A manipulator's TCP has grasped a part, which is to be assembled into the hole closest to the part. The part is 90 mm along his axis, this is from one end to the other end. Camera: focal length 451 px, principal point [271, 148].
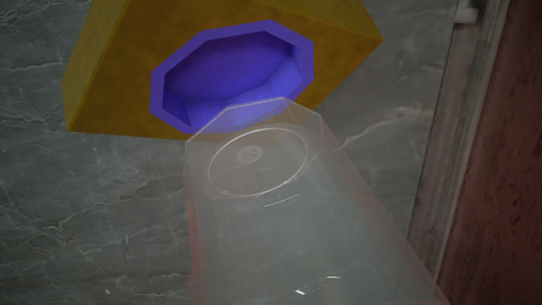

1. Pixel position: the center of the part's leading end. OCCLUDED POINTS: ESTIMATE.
[254, 151]
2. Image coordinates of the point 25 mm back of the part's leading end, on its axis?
[270, 197]
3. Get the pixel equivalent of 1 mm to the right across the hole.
2.1
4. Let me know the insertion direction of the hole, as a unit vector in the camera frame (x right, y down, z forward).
[-0.30, -0.84, 0.45]
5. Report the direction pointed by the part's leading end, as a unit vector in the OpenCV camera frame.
[-0.29, -0.73, 0.62]
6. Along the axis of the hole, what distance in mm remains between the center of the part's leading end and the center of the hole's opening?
39 mm
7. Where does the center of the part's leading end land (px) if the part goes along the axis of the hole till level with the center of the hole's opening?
[231, 81]
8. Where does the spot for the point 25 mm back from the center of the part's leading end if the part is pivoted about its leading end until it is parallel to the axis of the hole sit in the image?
[271, 202]
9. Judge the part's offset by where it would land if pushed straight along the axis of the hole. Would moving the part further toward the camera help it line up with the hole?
No
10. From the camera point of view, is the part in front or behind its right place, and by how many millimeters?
In front, 4 mm
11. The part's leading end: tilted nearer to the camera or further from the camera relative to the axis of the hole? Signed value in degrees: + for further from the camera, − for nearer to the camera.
11.2
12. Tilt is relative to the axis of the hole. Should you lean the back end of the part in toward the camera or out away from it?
away
